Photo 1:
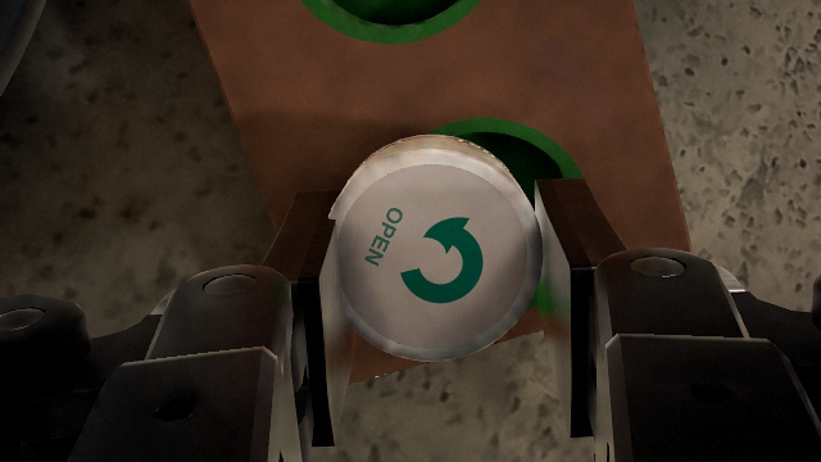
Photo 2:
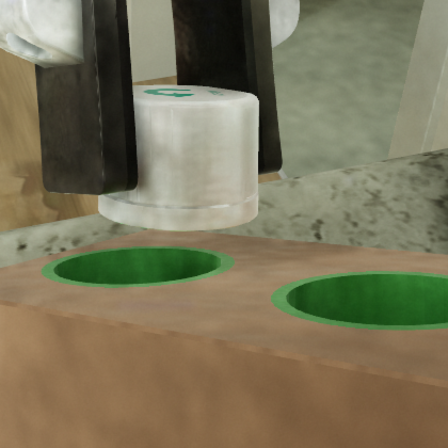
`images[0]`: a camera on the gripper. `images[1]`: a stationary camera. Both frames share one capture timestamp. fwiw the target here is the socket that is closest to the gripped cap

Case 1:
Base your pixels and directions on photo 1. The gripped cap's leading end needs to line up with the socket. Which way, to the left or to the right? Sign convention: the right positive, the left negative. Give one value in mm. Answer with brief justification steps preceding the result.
Leading end at (432, 228), socket at (482, 222)
Gap along the axis ≈ 9.6 mm
Pushed straight in, it lands at (432, 212)
Its miss has a component of 49.3 px to the left
Scale that way ≈ 5.82 px/mm
Offset = 49.3 / 5.82 = 8.5 mm
Final answer: +8.5
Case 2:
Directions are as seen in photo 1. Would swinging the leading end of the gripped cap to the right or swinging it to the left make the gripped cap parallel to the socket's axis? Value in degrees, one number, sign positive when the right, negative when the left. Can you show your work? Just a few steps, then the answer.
Leading end at (432, 228)
20 mm back along its center line: (430, 252)
If it were straight, that would be at (430, 269)
The difference has a component of 1.1 px to the right
At about 7.31 px/mm, that's 1.1 / 7.31 = 0.2 mm
Its rear end leans asin(0.2 / 20) = 1° that way, so its leading end points to the left
Final answer: +1
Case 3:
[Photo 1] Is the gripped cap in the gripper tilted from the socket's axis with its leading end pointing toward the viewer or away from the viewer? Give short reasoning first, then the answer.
Leading end at (432, 228)
20 mm back along its center line: (430, 252)
If it were straight, that would be at (430, 269)
The difference has a component of 15.8 px toward the viewer
At about 6.94 px/mm, that's 15.8 / 6.94 = 2.3 mm
Its rear end leans asin(2.3 / 20) = 7° that way, so its leading end points away from the viewer
Final answer: away
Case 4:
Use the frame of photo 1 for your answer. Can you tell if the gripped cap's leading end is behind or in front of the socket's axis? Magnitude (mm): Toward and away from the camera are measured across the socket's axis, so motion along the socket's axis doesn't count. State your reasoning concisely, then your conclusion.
Photo 1: leading end at (432, 228), socket at (482, 222)
Photo 2: leading end at (177, 210), socket at (137, 264)
Let g be the gap along the axis, d the offset away from photo 1's camera, and s the offset to the right in photo 1
s ≈ -8.5 mm
In photo 1 it looks -0.5 mm out along the axis: 0.28 g + 0.95 d + 0.1 s = -0.5
In photo 2 it looks 10.0 mm out along the axis: 0.98 g + 0.17 d - 0.13 s = 10.0
Solving: g = 9.5 mm, d = -2.4 mm
Final answer: 2.4 mm in front
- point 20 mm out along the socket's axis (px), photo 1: (489, 259)
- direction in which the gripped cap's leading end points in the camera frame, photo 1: [0.04, -0.17, 0.98]
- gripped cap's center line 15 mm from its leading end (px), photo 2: (180, 134)
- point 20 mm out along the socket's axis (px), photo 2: (133, 160)
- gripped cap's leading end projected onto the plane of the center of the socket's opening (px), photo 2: (179, 259)
